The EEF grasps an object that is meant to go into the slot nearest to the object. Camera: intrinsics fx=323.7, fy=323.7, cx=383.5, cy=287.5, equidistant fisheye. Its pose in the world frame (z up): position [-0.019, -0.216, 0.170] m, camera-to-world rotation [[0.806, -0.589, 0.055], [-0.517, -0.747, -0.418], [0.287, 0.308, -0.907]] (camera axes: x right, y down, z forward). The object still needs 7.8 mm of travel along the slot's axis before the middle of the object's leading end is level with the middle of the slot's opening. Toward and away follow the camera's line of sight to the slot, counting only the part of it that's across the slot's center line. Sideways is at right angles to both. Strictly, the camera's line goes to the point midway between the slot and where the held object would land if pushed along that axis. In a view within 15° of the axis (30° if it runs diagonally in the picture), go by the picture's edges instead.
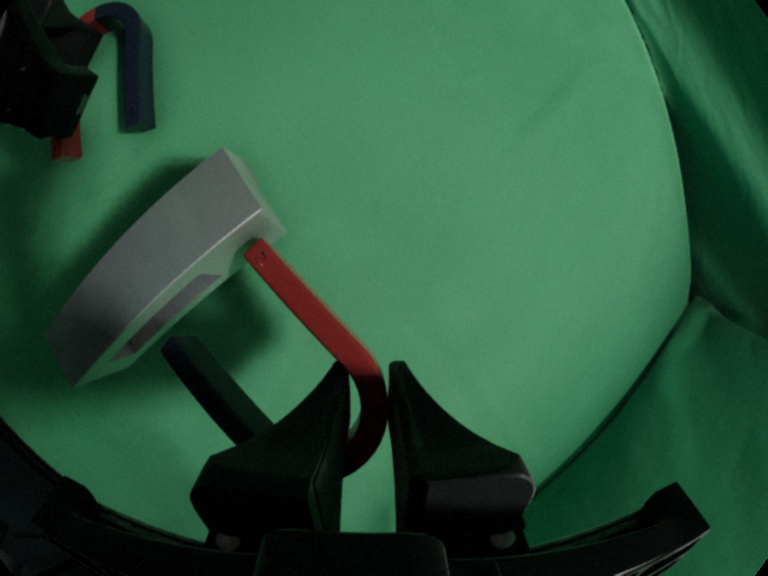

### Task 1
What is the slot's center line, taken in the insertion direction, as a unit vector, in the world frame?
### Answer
[0.00, 0.93, -0.35]
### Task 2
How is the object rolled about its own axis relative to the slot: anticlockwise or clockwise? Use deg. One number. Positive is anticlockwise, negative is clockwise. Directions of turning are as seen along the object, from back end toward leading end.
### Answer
0
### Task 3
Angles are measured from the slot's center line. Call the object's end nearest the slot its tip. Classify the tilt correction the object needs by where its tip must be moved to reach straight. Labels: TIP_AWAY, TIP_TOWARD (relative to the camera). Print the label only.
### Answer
TIP_TOWARD
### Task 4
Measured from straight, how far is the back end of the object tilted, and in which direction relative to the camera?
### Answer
10°, toward the camera
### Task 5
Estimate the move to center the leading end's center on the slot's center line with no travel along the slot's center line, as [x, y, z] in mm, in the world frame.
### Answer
[-25.5, 0.7, 1.9]
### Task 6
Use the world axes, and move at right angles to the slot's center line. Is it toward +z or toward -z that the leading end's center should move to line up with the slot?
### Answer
+z
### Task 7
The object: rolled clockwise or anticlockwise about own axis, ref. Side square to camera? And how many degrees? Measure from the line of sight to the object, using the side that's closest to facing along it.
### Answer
18 deg anticlockwise
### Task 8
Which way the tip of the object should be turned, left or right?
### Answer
It should be turned to the right.
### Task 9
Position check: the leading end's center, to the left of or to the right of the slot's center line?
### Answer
Right
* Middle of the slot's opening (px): (161, 319)
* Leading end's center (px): (216, 297)
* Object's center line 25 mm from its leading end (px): (257, 347)
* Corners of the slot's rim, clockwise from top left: (107, 362), (199, 273), (222, 275), (135, 353)
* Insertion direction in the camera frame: [-0.59, -0.81, -0.07]
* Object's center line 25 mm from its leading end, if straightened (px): (253, 352)
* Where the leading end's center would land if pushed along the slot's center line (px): (205, 281)
